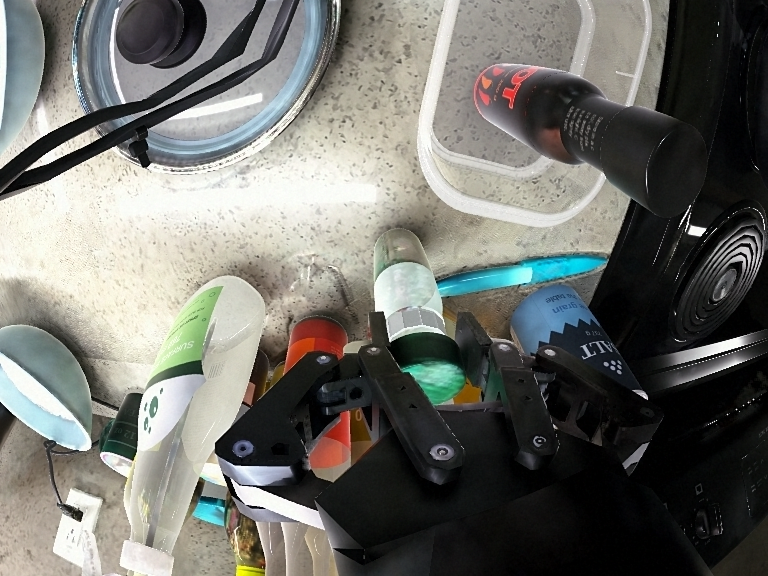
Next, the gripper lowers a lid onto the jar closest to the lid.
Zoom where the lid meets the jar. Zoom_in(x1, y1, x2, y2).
zoom_in(340, 250, 500, 410)
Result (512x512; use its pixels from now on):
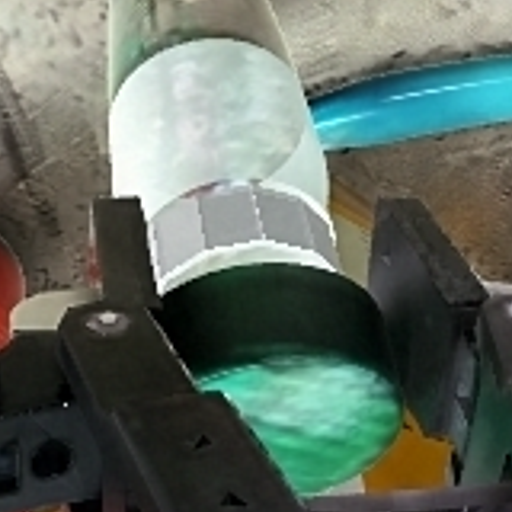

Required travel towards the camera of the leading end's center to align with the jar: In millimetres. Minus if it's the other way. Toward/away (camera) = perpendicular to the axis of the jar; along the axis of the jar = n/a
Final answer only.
-7.8

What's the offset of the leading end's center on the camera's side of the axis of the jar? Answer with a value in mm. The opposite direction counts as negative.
7.8

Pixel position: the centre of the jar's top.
(245, 317)

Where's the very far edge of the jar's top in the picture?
(258, 381)

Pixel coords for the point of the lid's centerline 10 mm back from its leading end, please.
(263, 399)

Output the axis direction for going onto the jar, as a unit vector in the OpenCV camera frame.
[-0.07, -0.60, 0.80]

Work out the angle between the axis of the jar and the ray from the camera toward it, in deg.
48

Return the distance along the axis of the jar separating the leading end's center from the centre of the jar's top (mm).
13.9

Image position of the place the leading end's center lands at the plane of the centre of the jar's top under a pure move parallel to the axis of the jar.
(242, 285)

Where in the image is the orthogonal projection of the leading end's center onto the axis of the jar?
(257, 379)
